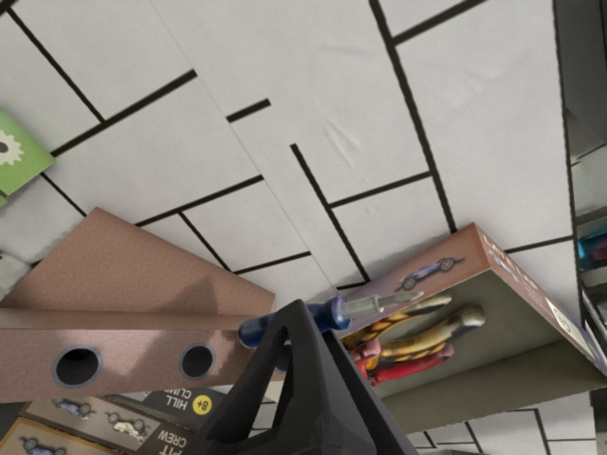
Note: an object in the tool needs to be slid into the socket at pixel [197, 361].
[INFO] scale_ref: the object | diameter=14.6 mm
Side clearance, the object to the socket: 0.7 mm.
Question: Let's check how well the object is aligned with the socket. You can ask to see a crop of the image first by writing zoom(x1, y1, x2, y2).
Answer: zoom(140, 240, 310, 410)
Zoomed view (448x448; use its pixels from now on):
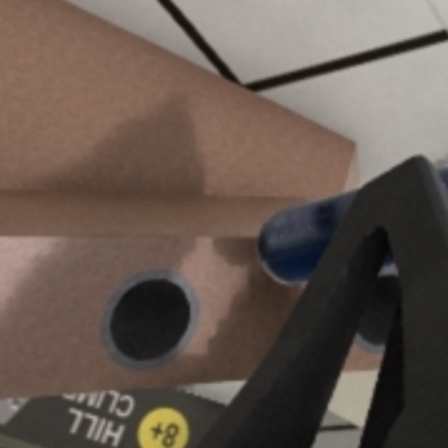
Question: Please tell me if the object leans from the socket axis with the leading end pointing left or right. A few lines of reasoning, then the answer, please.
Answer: Leading end at (274, 249)
10 mm back along its center line: (307, 241)
If it were straight, that would be at (295, 260)
The difference has a component of 14.3 px right
At about 4.87 px/mm, that's 14.3 / 4.87 = 2.9 mm
Its tail end leans asin(2.9 / 10) = 17° that way, so its leading end points left
So: left
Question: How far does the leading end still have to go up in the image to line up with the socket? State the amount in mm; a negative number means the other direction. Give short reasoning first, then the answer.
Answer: Leading end at (274, 249), socket at (151, 319)
Gap along the axis ≈ 15.6 mm
Pushed straight in, it lands at (245, 234)
Its miss has a component of 71.1 px up in the image
Scale that way ≈ 4.89 px/mm
Offset = 71.1 / 4.89 = 14.5 mm
So: -14.5
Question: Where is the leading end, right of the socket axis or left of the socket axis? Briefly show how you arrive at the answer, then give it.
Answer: Leading end at (274, 249), socket at (151, 319)
Gap along the axis ≈ 15.6 mm
Pushed straight in, it lands at (245, 234)
Its miss has a component of 94.8 px right
Scale that way ≈ 4.78 px/mm
Offset = 94.8 / 4.78 = 19.8 mm
So: right
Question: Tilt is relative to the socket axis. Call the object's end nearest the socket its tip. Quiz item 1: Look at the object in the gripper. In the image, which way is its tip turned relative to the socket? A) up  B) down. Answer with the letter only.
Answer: B
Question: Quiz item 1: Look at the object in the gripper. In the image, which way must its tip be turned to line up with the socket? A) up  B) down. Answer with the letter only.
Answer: A
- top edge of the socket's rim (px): (151, 278)
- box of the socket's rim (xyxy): [110, 279, 190, 360]
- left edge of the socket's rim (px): (110, 326)
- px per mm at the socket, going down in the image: 5.0
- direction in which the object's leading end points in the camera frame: [-0.73, 0.33, 0.60]
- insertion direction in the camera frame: [-0.53, 0.04, 0.85]
